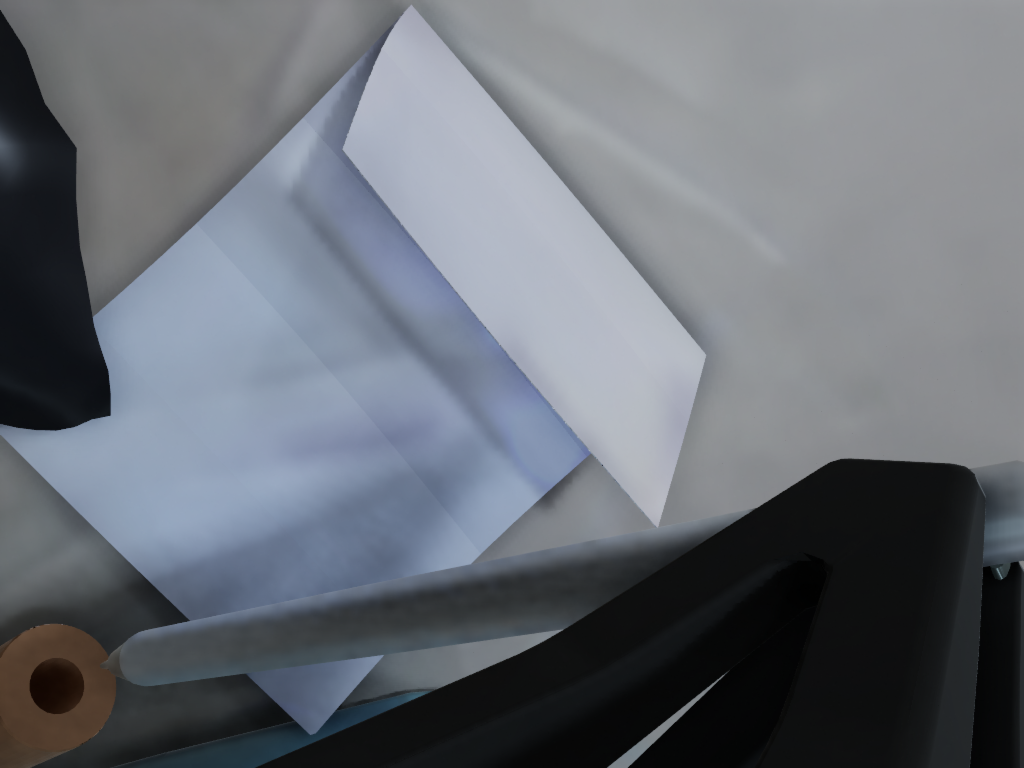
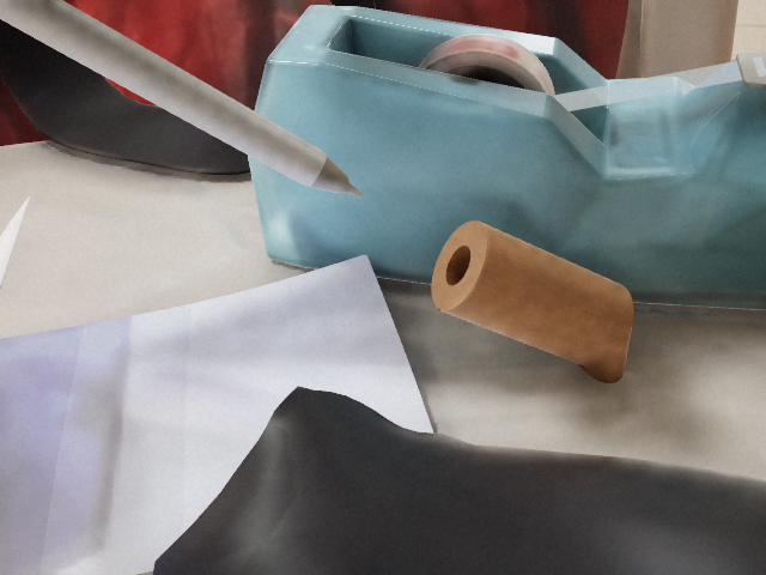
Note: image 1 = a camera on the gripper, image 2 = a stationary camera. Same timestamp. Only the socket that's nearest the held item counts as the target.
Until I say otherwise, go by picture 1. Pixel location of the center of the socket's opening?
(57, 685)
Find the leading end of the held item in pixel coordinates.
(102, 665)
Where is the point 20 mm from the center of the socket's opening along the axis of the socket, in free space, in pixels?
(109, 658)
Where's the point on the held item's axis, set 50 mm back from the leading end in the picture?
(311, 631)
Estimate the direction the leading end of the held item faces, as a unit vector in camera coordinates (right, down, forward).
[-0.77, 0.24, 0.59]
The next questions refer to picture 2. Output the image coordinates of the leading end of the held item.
(362, 195)
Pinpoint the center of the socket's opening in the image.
(458, 265)
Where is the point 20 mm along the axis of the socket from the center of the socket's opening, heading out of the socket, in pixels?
(386, 235)
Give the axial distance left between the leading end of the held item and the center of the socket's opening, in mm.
30.8 mm
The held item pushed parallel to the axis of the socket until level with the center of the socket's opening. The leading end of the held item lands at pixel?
(477, 245)
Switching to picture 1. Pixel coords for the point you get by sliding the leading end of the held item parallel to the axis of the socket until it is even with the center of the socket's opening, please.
(19, 708)
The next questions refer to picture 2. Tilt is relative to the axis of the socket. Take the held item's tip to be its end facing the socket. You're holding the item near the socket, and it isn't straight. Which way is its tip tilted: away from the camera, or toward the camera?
toward
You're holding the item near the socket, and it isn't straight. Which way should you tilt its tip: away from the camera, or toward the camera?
away
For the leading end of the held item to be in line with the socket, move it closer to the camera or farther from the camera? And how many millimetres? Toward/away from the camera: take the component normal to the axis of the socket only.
farther, 5.0 mm
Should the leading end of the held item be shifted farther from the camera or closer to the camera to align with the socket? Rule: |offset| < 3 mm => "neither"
farther
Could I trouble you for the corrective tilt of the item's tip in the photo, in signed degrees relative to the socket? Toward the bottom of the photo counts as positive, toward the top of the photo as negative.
-6°
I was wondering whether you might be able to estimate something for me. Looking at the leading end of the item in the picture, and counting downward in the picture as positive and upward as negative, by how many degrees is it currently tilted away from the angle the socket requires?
+6°
